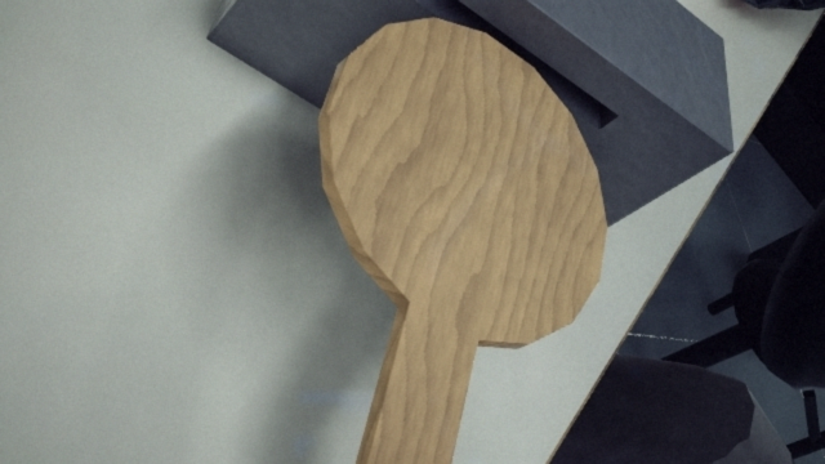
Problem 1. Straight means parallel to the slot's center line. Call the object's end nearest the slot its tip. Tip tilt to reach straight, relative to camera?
6° away from the camera.
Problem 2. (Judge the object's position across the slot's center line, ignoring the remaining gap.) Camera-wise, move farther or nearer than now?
Farther
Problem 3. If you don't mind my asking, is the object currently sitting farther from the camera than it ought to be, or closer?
closer
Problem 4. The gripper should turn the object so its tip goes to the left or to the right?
So the tip goes to the left.
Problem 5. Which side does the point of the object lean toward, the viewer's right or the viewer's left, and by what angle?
The viewer's right, 5°
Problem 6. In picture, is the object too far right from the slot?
Yes
